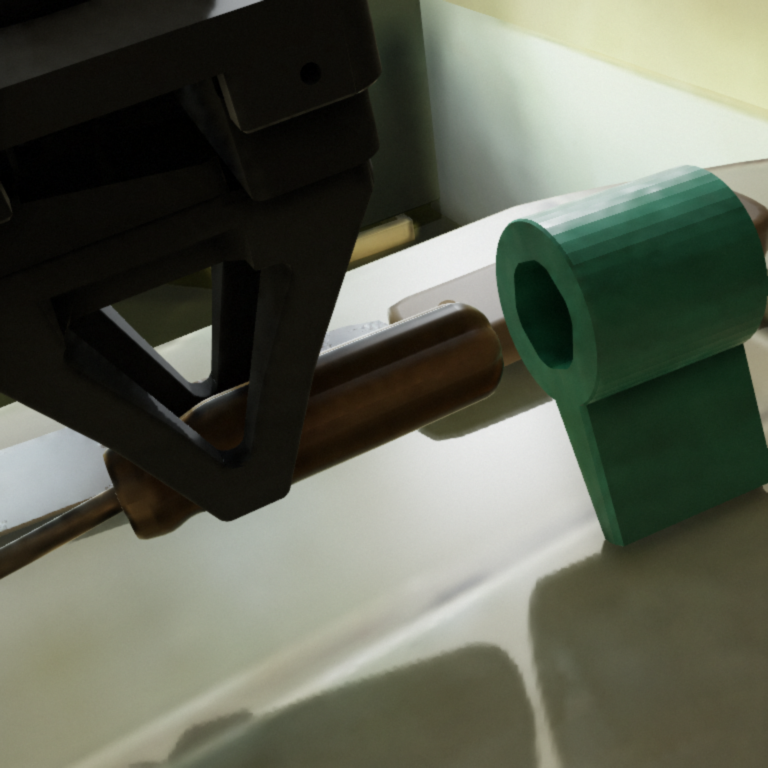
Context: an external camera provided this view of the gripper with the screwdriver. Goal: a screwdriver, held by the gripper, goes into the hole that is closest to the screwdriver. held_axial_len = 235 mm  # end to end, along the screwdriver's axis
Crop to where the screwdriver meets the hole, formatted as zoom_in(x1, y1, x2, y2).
zoom_in(300, 130, 670, 500)
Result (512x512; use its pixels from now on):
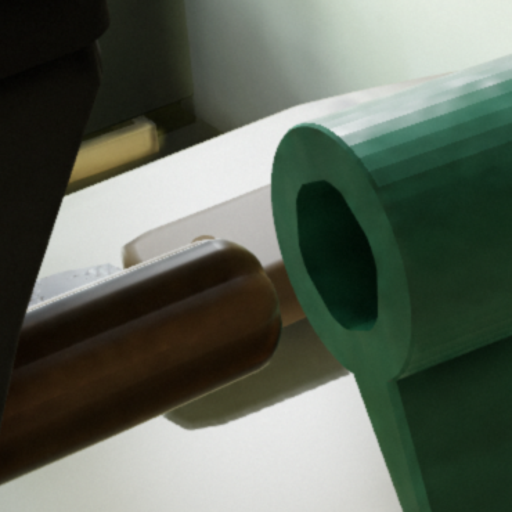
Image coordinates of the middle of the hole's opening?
[335, 256]
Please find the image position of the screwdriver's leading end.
[267, 286]
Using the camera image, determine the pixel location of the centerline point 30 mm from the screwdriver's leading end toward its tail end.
[94, 366]
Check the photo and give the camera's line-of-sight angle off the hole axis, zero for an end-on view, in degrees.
65.6°
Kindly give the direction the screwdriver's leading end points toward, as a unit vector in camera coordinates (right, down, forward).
[0.89, -0.41, 0.19]
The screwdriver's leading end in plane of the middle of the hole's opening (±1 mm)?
No
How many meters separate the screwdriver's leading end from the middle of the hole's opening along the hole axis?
0.0105 m
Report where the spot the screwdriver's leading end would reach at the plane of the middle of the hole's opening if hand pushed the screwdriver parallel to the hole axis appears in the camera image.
[325, 264]
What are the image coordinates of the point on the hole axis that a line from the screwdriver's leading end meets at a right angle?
[275, 278]
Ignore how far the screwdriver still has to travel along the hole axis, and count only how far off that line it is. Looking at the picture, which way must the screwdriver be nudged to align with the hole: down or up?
Up
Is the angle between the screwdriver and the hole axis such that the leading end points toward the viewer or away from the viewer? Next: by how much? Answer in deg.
Toward, 3.1°
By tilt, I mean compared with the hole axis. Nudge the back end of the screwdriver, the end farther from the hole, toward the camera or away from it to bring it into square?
Toward the camera
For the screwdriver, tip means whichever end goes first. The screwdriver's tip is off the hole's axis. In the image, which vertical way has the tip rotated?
Up
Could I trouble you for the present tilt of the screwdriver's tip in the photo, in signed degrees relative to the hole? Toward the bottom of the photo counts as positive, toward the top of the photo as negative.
-4.8°
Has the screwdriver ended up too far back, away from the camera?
Yes
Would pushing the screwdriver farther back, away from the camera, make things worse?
Yes
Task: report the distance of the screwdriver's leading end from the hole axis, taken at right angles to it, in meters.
0.0045 m
